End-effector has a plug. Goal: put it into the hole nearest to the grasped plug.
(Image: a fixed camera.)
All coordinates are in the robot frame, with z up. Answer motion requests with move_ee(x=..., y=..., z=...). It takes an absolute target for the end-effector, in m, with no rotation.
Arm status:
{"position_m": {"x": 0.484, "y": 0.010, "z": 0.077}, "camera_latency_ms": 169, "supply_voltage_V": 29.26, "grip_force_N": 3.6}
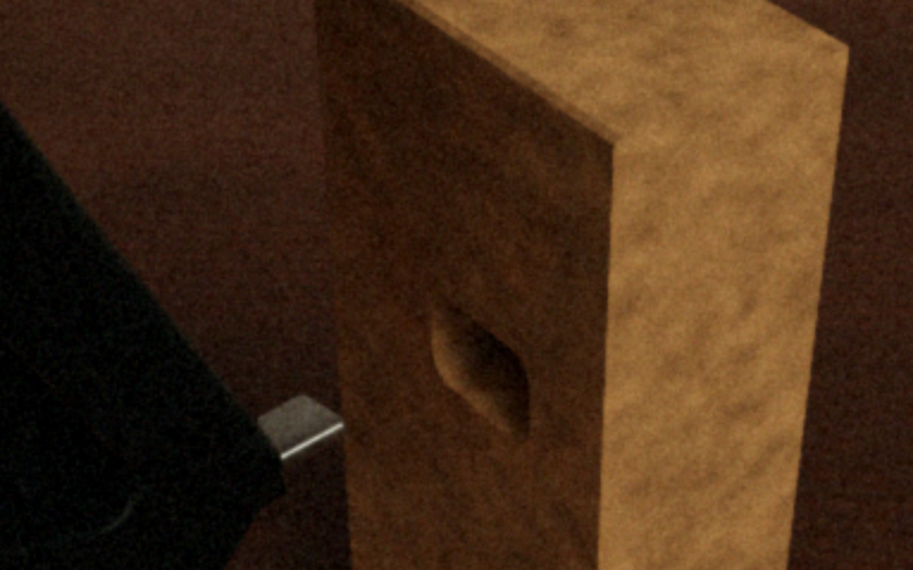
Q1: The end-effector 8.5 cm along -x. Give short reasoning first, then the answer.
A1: Now at {"x": 0.484, "y": 0.010, "z": 0.077}
Move by {"x": -0.085, "y": 0.000, "z": 0.000}
x: 0.484 - 0.085 = 0.399
y: 0.010 + 0.000 = 0.010
z: 0.077 + 0.000 = 0.077
Answer: move_ee(x=0.399, y=0.010, z=0.077)
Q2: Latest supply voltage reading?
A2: 29.26 V
